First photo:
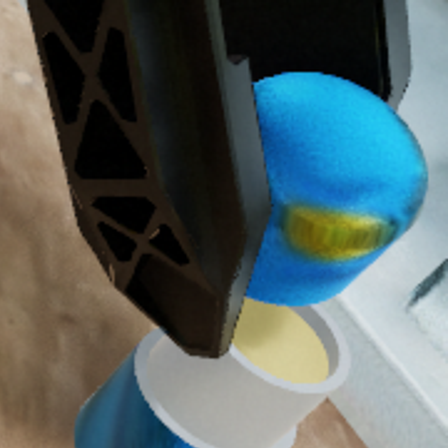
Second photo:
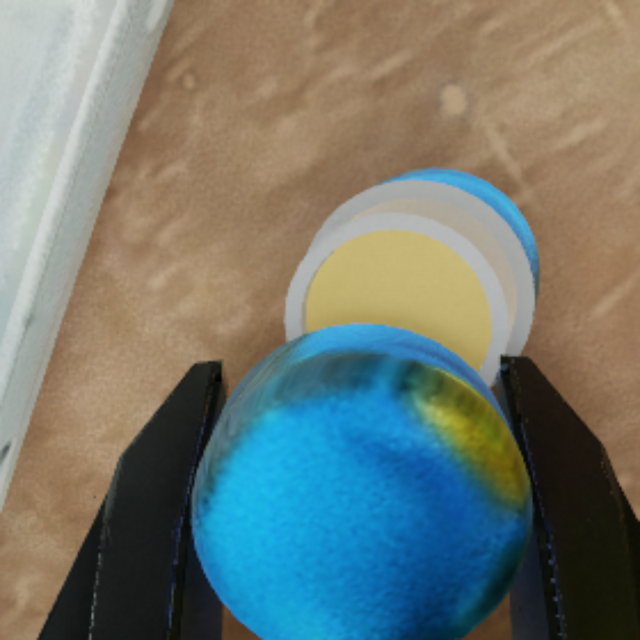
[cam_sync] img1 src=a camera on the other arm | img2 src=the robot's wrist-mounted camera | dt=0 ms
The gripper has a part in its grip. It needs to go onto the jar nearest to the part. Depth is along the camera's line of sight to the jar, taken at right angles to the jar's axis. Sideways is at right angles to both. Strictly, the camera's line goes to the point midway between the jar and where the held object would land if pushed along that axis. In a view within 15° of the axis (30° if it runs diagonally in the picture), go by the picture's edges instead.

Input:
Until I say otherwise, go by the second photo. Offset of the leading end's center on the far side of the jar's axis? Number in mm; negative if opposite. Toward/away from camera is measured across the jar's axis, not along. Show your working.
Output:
The second photo: leading end at [362, 466], jar at [394, 324]
The first photo: leading end at [263, 224], jar at [278, 330]
Let g be the gap along the axis, d the offset away from the second photo's camera, and s the offset to the right in the second photo
s ≈ 5.8 mm
In the second photo it looks 14.9 mm out along the axis: 0.27 g + 0.96 d - 0.08 s = 14.9
In the first photo it looks 11.1 mm out along the axis: 0.84 g + 0.29 d - 0.46 s = 11.1
Solving: g = 12.0 mm, d = 12.6 mm
Answer: 12.6
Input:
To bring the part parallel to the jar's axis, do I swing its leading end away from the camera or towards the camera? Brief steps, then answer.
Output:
Leading end at [362, 466]
10 mm back along its center line: [362, 497]
If it were straight, that would be at [343, 498]
The difference has a component of 10.4 px towards the camera
At about 8.79 px/mm, that's 10.4 / 8.79 = 1.2 mm
Its back end leans asin(1.2 / 10) = 7° that way, so its leading end points away from the camera
Answer: Towards
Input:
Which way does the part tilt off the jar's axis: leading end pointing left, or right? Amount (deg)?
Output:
Left, 9°
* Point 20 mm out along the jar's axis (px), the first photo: [360, 247]
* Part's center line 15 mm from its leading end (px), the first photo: [317, 165]
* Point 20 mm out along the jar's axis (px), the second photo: [362, 366]
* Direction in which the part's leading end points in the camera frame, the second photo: [0.00, 0.03, 1.00]
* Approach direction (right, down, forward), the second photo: [0.19, 0.01, 0.98]
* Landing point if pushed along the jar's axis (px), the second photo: [381, 433]
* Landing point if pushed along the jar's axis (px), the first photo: [217, 274]
